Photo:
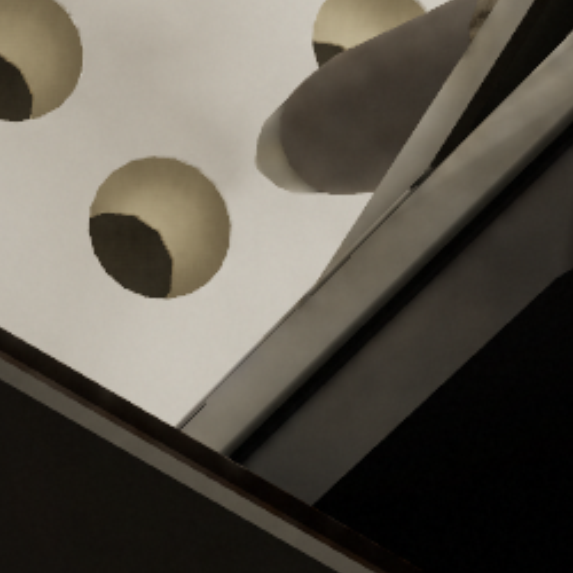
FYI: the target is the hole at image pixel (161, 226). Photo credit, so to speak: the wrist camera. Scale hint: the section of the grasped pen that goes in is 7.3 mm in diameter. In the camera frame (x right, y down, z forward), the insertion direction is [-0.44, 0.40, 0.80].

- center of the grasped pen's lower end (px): (269, 161)
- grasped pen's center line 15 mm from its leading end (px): (339, 131)
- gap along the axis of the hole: 8.8 mm
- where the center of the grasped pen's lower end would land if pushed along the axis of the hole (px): (236, 191)
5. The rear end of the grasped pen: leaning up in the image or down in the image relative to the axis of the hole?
down
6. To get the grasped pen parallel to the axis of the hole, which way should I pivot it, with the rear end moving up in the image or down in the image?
up
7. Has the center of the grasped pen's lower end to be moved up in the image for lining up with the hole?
no
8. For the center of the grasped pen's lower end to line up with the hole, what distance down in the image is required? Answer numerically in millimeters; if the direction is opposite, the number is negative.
3.8
